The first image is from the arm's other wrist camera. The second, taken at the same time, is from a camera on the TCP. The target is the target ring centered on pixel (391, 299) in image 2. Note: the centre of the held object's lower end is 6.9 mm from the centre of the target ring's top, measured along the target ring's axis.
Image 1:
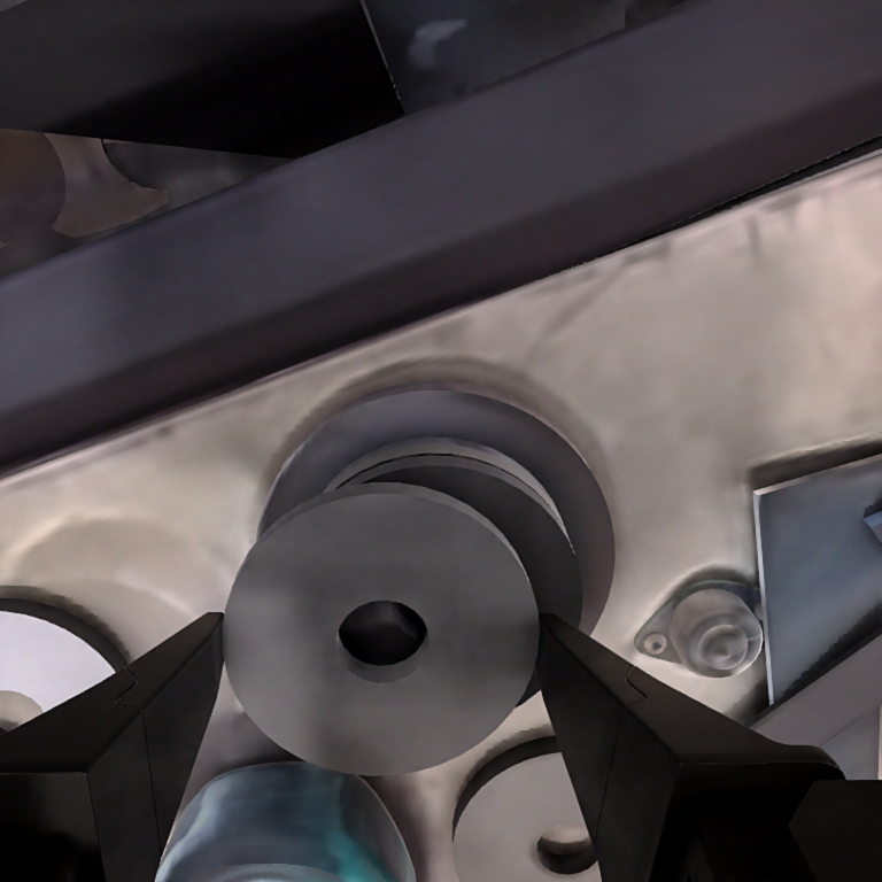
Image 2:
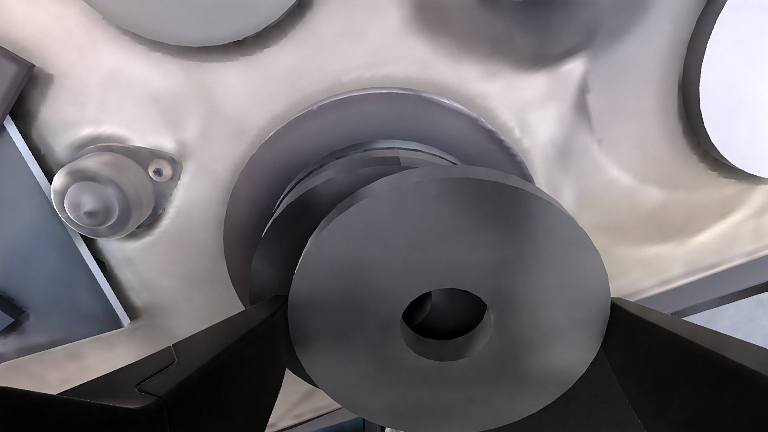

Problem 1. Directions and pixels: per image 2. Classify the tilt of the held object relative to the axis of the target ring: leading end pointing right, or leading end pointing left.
Right
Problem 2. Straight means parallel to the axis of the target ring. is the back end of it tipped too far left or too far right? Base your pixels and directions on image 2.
left
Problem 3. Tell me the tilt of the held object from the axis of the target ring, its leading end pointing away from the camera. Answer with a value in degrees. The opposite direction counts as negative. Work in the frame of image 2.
-1
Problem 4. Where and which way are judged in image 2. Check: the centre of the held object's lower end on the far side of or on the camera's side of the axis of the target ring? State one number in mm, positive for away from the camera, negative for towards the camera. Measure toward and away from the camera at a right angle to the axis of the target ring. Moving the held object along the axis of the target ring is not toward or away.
0
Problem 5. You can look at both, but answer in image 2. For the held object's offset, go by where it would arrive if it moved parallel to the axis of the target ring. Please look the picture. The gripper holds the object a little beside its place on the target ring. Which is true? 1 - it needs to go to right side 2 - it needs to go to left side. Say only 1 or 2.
2
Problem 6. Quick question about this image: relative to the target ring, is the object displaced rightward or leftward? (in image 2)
It's displaced rightward.
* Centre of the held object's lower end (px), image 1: [382, 626]
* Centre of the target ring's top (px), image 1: [434, 605]
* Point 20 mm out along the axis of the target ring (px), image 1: [435, 648]
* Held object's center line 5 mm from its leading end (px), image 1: [382, 636]
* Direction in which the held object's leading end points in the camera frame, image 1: [-0.08, -0.28, 0.96]
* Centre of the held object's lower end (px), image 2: [443, 306]
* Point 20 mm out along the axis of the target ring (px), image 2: [396, 352]
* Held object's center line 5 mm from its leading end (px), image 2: [445, 319]
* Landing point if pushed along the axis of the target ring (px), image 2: [438, 290]
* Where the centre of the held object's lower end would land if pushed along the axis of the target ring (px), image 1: [384, 611]
